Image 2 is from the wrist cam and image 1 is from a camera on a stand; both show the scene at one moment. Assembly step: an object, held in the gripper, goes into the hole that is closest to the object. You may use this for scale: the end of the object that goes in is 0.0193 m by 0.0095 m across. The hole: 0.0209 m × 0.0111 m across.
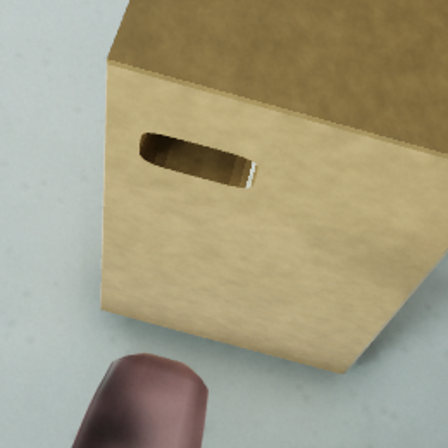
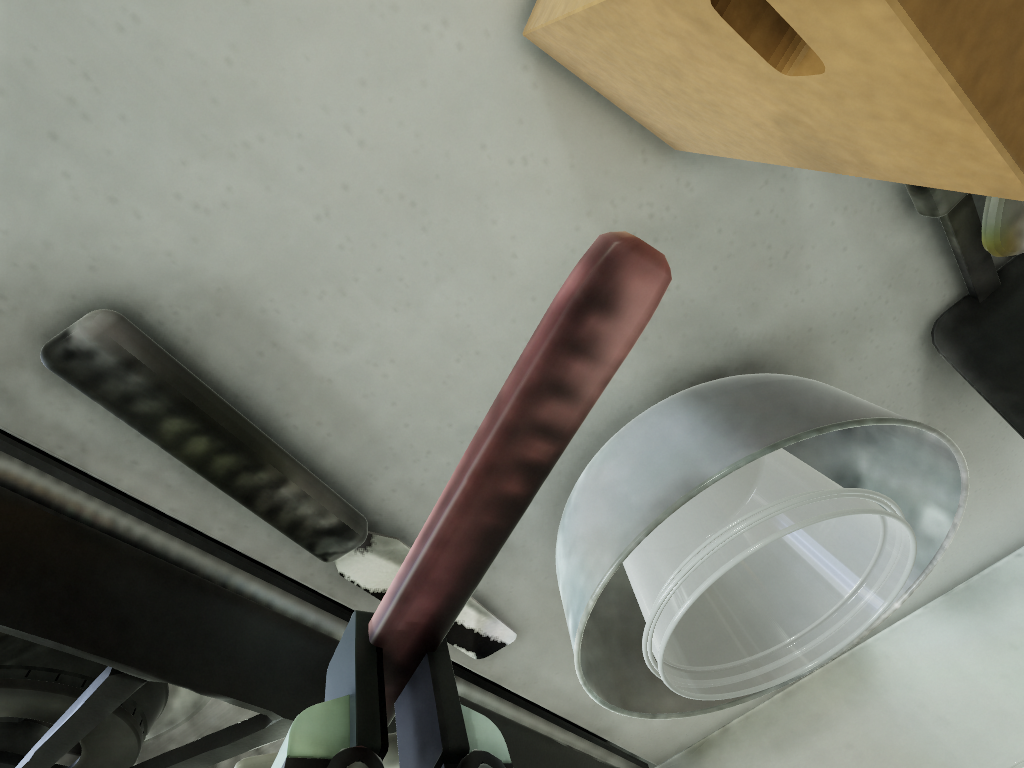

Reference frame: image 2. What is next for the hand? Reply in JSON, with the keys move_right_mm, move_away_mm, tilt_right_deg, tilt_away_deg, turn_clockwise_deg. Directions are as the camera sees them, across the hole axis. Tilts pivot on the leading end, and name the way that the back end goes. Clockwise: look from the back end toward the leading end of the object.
{"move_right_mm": -0.2, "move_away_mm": -6.2, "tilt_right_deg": 0, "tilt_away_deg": 0, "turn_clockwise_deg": 1}
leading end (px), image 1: (163, 362)
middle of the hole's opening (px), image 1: (198, 161)
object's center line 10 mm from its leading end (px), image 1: (145, 424)
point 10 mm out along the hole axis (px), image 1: (183, 211)
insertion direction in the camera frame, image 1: [0.21, -0.83, 0.51]
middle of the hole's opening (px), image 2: (768, 35)
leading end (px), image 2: (643, 241)
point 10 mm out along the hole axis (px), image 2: (727, 102)
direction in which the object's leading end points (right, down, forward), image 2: [0.47, -0.82, -0.33]
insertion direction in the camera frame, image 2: [0.47, -0.82, -0.34]
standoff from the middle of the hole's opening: 34.2 mm
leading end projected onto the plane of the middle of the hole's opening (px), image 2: (759, 53)
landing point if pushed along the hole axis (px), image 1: (214, 180)
